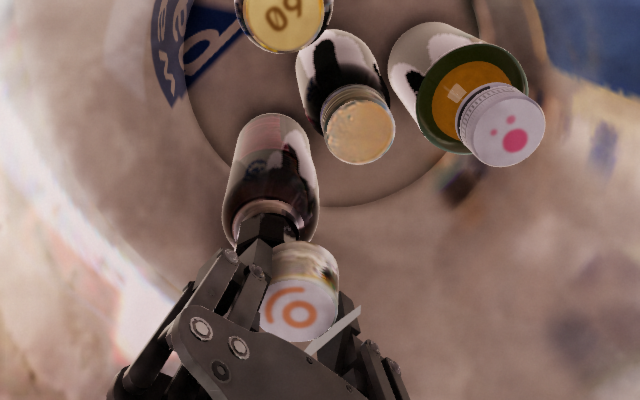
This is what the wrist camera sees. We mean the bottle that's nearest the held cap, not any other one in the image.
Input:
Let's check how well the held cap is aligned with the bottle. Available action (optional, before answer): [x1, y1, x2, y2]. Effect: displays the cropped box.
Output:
[170, 180, 390, 400]
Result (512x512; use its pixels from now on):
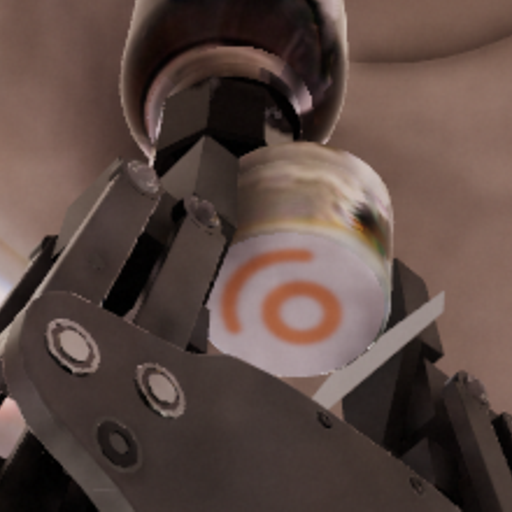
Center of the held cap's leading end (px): (298, 221)
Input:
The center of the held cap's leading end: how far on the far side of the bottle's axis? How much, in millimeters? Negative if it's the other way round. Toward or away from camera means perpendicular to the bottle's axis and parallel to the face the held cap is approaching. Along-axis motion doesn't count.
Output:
-3
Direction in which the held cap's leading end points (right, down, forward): [0.00, -0.46, 0.89]
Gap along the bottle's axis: 13 mm
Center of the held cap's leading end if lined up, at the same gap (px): (215, 234)
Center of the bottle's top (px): (218, 189)
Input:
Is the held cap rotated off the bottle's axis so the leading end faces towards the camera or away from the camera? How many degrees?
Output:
1° away
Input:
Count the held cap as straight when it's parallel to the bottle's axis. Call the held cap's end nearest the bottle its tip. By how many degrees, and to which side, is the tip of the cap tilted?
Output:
4° to the right
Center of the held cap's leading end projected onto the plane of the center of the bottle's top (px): (296, 177)
